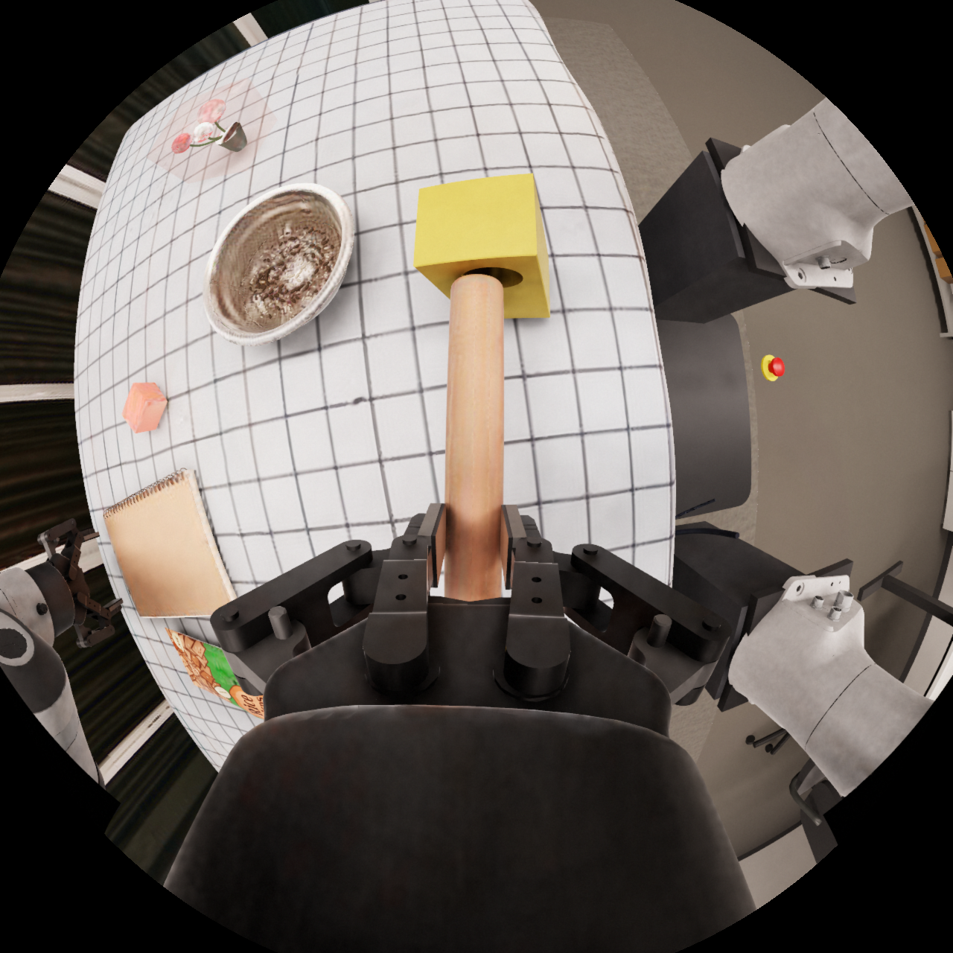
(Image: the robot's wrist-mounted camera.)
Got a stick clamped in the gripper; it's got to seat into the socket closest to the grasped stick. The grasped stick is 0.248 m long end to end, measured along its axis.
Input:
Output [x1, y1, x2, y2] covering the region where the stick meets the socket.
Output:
[360, 230, 590, 460]
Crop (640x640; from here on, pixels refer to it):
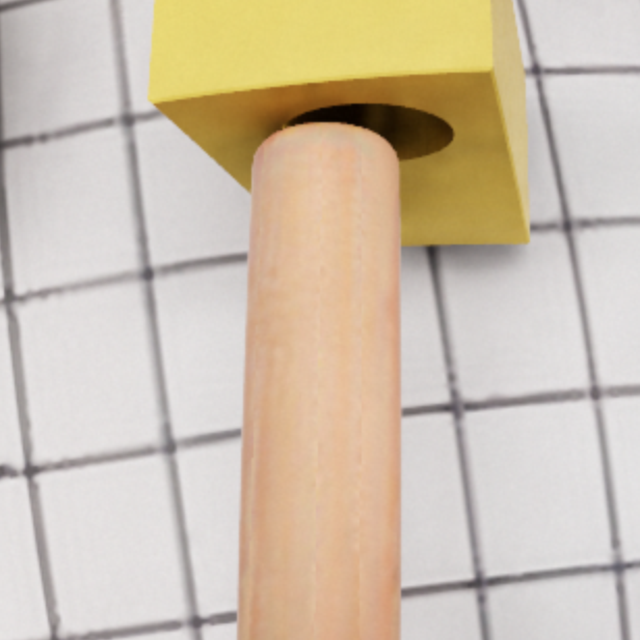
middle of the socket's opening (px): [366, 135]
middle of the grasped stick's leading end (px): [325, 150]
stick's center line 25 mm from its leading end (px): [323, 265]
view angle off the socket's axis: 67°
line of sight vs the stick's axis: 58°
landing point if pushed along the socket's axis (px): [325, 133]
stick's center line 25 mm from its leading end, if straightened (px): [323, 273]
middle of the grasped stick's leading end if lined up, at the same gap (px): [366, 152]

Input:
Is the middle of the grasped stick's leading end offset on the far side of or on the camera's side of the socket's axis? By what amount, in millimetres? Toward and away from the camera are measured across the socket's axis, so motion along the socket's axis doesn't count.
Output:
1 mm to the camera's side

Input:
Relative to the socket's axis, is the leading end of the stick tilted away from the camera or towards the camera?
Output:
away

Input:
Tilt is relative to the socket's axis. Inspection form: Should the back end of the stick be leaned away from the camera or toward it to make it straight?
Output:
The back end should be leaned 11° away from the camera.

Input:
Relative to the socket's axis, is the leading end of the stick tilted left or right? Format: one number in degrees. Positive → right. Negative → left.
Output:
0
